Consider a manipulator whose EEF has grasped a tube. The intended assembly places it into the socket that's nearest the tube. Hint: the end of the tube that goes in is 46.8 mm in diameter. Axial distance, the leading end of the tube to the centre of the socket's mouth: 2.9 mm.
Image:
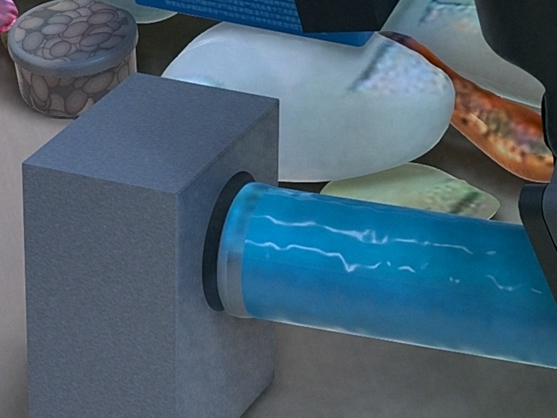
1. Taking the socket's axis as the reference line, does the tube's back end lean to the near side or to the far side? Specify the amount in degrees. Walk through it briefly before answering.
Leading end at (239, 248)
50 mm back along its center line: (377, 270)
If it were straight, that would be at (375, 276)
The difference has a component of 1.4 px to the far side
At about 0.92 px/mm, that's 1.4 / 0.92 = 1.5 mm
Its back end leans asin(1.5 / 50) = 2° that way, so its leading end points to the near side
So: 2° to the far side
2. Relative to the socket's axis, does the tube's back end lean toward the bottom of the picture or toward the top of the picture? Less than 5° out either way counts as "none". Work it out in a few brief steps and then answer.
Leading end at (239, 248)
50 mm back along its center line: (377, 270)
If it were straight, that would be at (375, 276)
The difference has a component of 6.4 px toward the top of the picture
At about 2.97 px/mm, that's 6.4 / 2.97 = 2.2 mm
Its back end leans asin(2.2 / 50) = 3° that way, so its leading end points toward the bottom of the picture
So: none
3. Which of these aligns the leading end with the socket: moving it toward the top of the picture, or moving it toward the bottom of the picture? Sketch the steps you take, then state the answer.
Leading end at (239, 248), socket at (231, 241)
Gap along the axis ≈ 2.9 mm
Pushed straight in, it lands at (231, 246)
Its miss has a component of 5.3 px toward the bottom of the picture
Scale that way ≈ 2.91 px/mm
Offset = 5.3 / 2.91 = 1.8 mm
So: Up
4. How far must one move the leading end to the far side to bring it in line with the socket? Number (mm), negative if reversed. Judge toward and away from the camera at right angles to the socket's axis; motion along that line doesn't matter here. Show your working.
Leading end at (239, 248), socket at (231, 241)
Gap along the axis ≈ 2.9 mm
Pushed straight in, it lands at (231, 246)
Its miss has a component of 1.2 px to the far side
Scale that way ≈ 1.05 px/mm
Offset = 1.2 / 1.05 = 1.1 mm
So: -1.1
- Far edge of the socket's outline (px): (256, 246)
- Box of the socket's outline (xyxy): [201, 171, 259, 311]
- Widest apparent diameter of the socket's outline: 143 px
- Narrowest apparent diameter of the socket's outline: 52 px
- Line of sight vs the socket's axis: 69°
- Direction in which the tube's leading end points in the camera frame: [-0.94, -0.15, 0.32]
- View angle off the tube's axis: 71°
